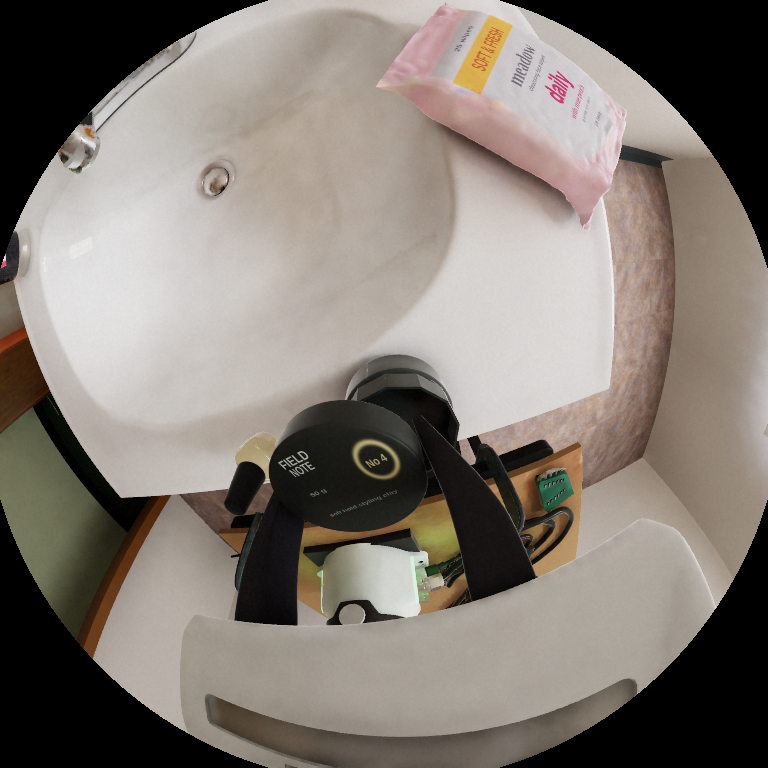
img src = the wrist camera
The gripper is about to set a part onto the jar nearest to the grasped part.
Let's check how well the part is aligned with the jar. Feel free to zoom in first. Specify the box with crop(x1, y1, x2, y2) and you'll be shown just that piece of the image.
crop(160, 260, 560, 660)
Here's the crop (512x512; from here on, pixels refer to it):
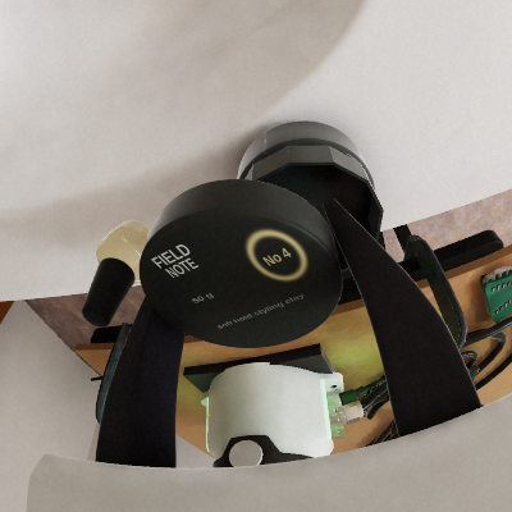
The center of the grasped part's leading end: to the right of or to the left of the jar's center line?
left
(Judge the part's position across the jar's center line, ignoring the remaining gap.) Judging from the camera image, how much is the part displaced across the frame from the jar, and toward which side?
27.1 mm toward the left
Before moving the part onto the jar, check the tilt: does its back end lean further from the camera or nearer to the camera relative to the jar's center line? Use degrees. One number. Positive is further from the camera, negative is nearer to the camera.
0
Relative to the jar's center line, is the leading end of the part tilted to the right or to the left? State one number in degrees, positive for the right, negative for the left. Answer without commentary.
0
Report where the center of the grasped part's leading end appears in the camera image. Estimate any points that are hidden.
(242, 257)
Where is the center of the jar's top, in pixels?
(308, 229)
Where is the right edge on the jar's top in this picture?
(382, 226)
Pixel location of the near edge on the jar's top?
(311, 161)
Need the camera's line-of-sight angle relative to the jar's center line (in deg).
38 degrees
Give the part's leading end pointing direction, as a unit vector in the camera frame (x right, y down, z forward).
[-0.03, -0.45, 0.89]
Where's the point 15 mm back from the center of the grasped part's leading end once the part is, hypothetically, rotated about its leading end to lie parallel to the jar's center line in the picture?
(239, 285)
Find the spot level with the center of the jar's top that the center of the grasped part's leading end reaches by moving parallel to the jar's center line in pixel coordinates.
(245, 231)
